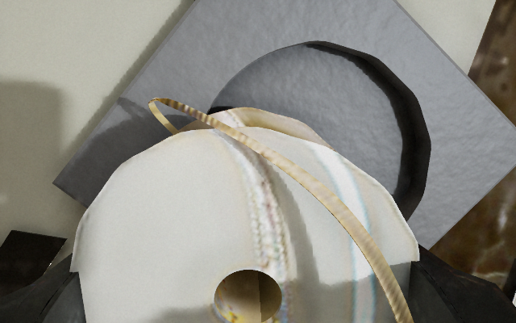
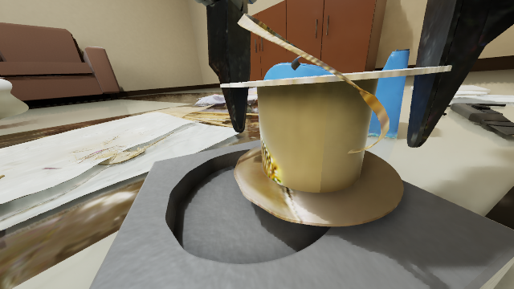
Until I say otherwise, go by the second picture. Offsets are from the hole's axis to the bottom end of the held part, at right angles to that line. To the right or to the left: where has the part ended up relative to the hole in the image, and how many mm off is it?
To the right, 28 mm
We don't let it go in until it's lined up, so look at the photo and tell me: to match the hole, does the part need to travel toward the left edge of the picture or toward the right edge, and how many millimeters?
Toward the left edge, 28 mm
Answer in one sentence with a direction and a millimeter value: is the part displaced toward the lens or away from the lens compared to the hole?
It is displaced 9 mm away from the lens.
